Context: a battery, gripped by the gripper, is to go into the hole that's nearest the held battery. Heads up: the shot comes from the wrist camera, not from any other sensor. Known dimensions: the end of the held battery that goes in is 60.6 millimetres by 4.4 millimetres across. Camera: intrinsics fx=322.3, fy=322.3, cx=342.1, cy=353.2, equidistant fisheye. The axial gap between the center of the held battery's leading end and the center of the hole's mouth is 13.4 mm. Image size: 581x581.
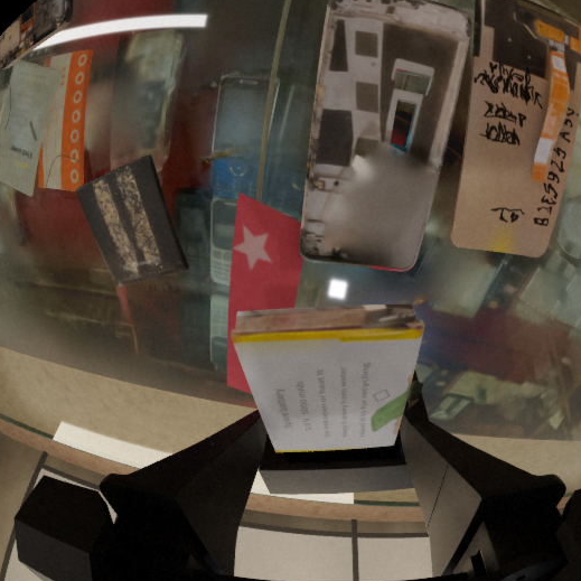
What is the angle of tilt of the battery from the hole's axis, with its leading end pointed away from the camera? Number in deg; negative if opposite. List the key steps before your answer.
Leading end at (334,447)
50 mm back along its center line: (330,389)
If it were straight, that would be at (331,381)
The difference has a component of 7.8 px towards the camera
At about 1.96 px/mm, that's 7.8 / 1.96 = 4.0 mm
Its rear end leans asin(4.0 / 50) = 5° that way, so its leading end points away from the camera
Final answer: 5
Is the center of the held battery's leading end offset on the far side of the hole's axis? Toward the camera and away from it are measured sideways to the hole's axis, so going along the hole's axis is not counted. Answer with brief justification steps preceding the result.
Leading end at (334,447), hole at (343,454)
Gap along the axis ≈ 13.4 mm
Pushed straight in, it lands at (335,459)
Its miss has a component of 5.5 px towards the camera
Scale that way ≈ 1.59 px/mm
Offset = 5.5 / 1.59 = 3.5 mm
Final answer: no
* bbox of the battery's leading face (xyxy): [277, 439, 392, 453]
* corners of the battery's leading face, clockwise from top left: (277,445), (391,439), (392,447), (277,453)
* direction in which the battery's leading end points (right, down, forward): [0.01, 0.68, 0.74]
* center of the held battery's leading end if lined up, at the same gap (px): (343,441)
